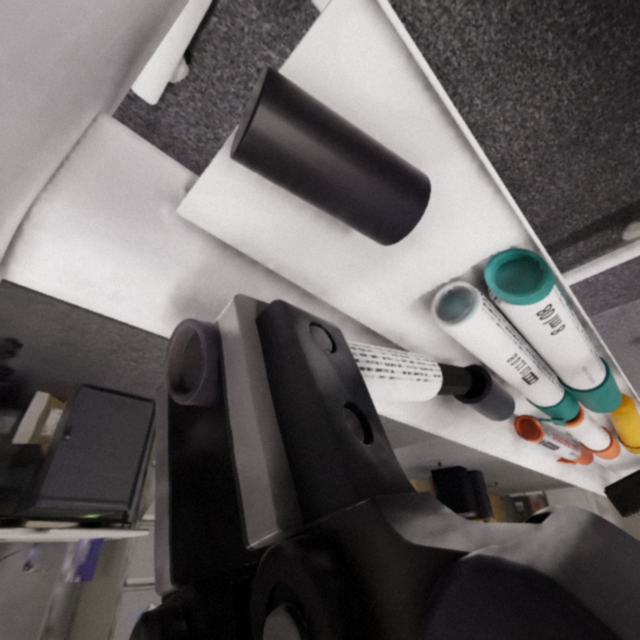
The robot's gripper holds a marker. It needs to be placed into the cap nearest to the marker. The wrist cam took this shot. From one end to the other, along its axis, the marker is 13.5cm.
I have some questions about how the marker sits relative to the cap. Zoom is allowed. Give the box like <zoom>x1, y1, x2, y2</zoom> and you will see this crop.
<zoom>410, 330, 510, 430</zoom>
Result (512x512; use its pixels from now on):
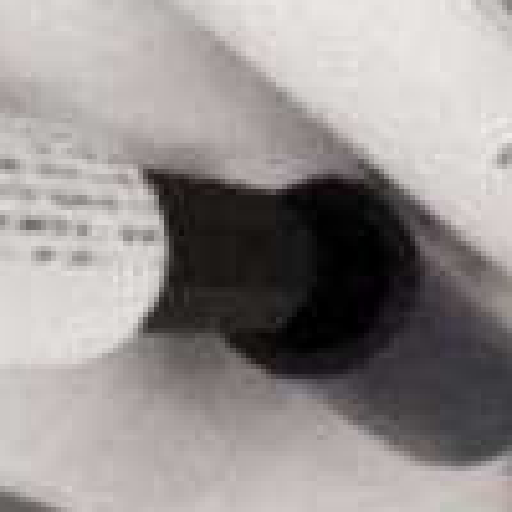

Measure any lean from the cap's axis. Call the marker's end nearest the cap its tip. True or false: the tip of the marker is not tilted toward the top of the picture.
False

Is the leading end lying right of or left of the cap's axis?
left

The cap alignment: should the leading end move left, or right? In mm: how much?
right, 2.8 mm

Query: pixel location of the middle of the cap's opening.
[308, 275]

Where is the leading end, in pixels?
[242, 259]

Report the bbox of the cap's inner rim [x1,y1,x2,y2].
[228, 198, 394, 354]

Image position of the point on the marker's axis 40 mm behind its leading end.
[44, 241]

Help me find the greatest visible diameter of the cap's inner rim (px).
166 px

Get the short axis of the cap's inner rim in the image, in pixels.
154 px

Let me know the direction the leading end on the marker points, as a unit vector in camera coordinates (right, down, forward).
[0.67, 0.16, 0.72]

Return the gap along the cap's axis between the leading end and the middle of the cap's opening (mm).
9.1 mm

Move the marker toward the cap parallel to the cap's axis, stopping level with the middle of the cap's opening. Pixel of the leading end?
[280, 288]

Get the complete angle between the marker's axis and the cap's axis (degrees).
16°
